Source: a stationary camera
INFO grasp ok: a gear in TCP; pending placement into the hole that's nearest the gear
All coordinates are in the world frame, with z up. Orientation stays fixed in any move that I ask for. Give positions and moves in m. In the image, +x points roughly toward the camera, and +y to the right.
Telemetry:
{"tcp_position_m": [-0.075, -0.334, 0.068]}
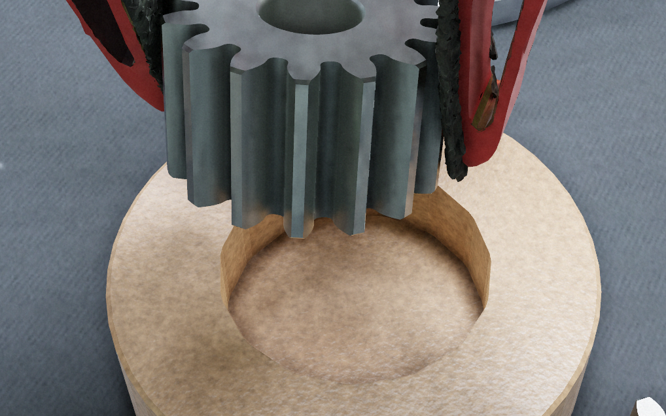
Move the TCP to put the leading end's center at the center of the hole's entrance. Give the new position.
[-0.074, -0.326, 0.040]

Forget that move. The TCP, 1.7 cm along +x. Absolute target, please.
[-0.058, -0.334, 0.068]
